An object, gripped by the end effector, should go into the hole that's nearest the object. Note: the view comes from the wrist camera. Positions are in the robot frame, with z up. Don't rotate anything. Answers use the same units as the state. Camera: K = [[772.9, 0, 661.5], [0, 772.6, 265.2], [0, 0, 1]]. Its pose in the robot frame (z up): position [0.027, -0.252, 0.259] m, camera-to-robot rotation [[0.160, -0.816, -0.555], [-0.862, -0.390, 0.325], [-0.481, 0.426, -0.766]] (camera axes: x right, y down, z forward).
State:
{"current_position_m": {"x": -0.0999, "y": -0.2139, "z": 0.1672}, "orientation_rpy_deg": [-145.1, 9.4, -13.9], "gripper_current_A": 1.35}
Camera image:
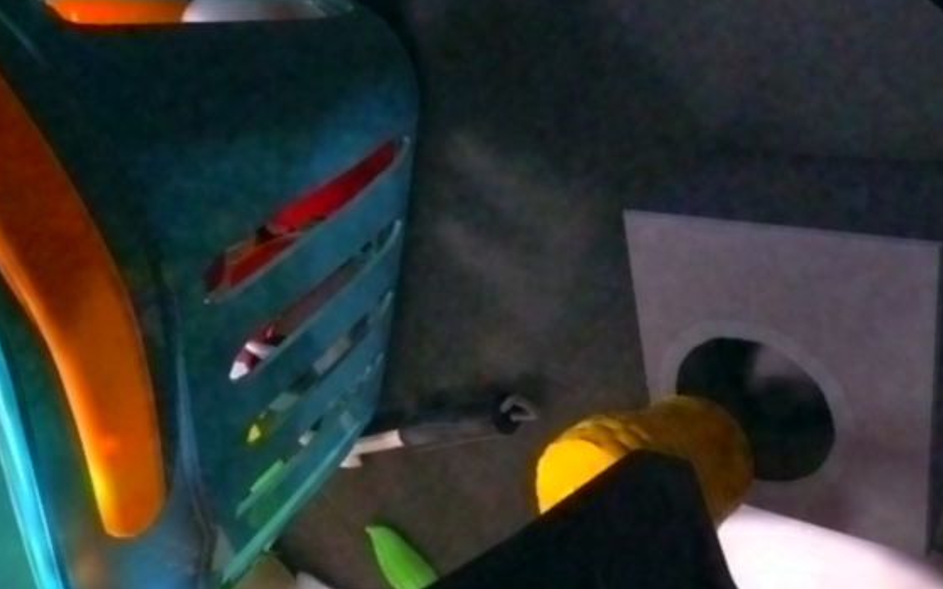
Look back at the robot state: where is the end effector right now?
{"x": -0.0999, "y": -0.2139, "z": 0.1672}

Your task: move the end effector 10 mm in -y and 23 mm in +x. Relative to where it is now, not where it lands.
{"x": 0.0230, "y": -0.0100, "z": 0.0000}

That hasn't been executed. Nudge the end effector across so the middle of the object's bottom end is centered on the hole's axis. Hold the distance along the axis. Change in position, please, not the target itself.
{"x": 0.0116, "y": -0.0061, "z": 0.0000}
